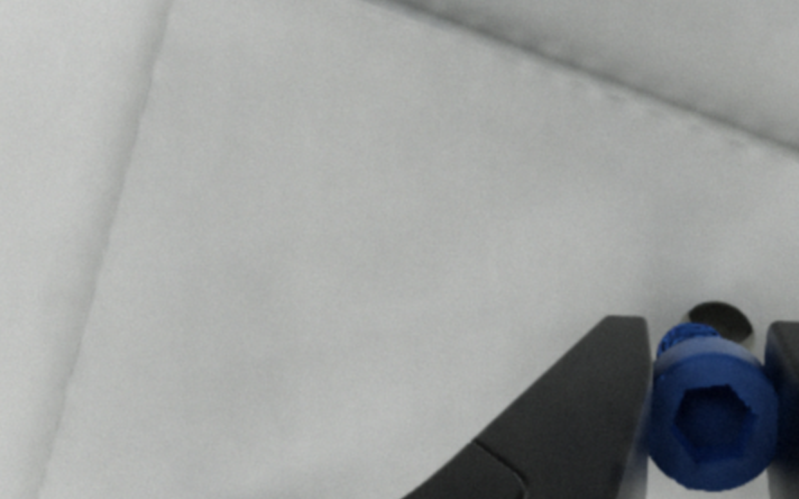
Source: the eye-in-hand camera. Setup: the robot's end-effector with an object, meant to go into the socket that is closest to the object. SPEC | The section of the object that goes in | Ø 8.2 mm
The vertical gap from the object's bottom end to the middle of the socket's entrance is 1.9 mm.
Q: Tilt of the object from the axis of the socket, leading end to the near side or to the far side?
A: far side
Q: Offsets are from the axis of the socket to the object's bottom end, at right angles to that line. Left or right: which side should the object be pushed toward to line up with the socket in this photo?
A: right
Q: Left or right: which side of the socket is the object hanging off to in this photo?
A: left
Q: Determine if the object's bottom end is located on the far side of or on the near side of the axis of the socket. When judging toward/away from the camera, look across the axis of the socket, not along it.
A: far side
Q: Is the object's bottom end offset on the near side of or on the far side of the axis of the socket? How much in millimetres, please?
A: far side, 2 mm
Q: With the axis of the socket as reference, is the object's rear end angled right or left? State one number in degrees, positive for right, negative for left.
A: 8
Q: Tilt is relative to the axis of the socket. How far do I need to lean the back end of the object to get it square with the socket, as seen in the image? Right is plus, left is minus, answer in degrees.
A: -8°
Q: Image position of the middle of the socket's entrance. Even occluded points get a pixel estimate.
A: (715, 340)
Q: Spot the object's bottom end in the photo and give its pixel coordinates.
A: (691, 356)
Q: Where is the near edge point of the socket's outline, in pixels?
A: (727, 304)
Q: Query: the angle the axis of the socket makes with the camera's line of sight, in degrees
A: 16 degrees
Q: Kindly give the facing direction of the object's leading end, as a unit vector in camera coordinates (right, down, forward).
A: [0.01, -0.08, 1.00]
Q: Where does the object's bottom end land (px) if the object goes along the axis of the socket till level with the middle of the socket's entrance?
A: (693, 351)
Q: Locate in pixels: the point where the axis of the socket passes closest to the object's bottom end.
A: (713, 344)
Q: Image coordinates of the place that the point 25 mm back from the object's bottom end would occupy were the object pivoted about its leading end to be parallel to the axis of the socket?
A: (665, 429)
